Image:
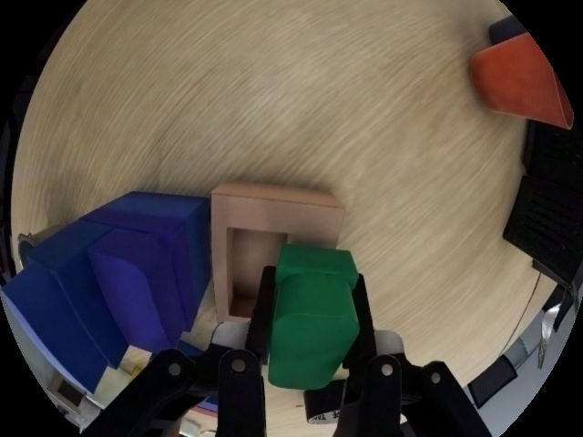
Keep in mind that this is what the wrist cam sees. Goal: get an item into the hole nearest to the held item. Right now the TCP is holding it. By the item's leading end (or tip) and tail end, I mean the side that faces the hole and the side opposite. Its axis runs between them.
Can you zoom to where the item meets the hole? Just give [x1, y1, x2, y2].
[170, 110, 440, 380]
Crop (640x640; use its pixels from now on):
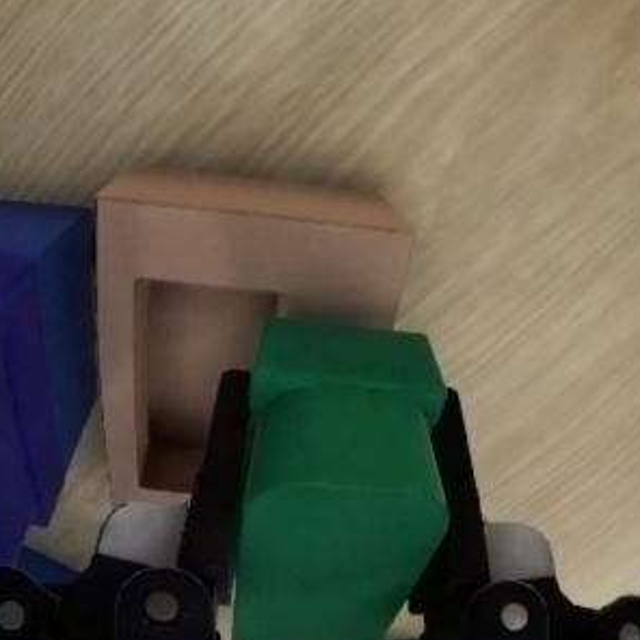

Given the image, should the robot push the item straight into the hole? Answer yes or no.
No. Swing the item's tail end 7° right, pivoting on its leading end. Shift the item 2.71 cm left and 0.19 cm toward the camera. Then guide it straight in.

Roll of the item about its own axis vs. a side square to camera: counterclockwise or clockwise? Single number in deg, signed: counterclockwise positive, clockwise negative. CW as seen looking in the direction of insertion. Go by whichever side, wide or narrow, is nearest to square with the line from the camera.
-9
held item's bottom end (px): (323, 447)
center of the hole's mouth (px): (202, 406)
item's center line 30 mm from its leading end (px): (323, 560)
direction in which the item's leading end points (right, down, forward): [0.05, -0.36, 0.93]
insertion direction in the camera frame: [-0.07, -0.36, 0.93]
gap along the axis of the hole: 1.37 cm
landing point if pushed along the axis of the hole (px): (315, 409)
